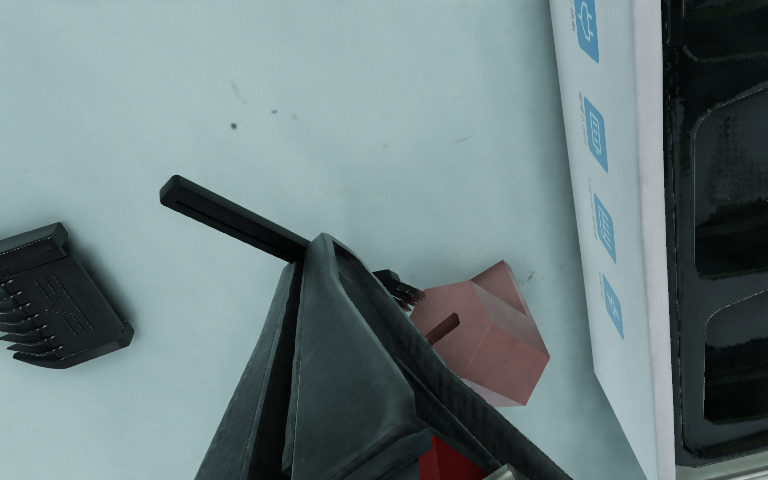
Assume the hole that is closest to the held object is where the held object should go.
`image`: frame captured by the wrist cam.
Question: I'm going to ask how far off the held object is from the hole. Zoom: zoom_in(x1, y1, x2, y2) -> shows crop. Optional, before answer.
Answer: zoom_in(360, 250, 480, 370)
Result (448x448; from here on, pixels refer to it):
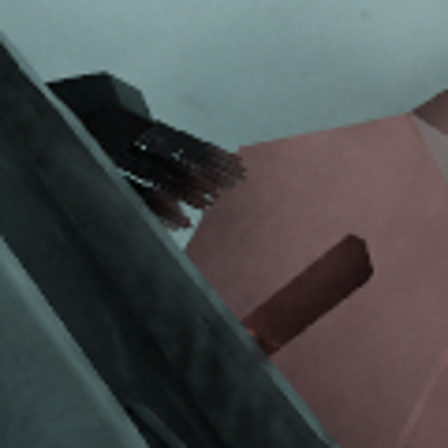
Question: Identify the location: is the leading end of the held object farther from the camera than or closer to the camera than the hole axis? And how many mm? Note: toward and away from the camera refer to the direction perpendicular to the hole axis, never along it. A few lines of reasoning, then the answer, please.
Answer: Leading end at (197, 208), hole at (305, 299)
Gap along the axis ≈ 5.7 mm
Pushed straight in, it lands at (243, 233)
Its miss has a component of 85.3 px farther from the camera
Scale that way ≈ 9.75 px/mm
Offset = 85.3 / 9.75 = 8.7 mm
So: Farther, 8.7 mm
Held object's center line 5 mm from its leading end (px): (155, 189)
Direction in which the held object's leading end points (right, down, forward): [0.65, 0.37, 0.67]
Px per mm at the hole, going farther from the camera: 10.1
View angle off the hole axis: 42 degrees
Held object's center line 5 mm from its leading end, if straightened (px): (155, 186)
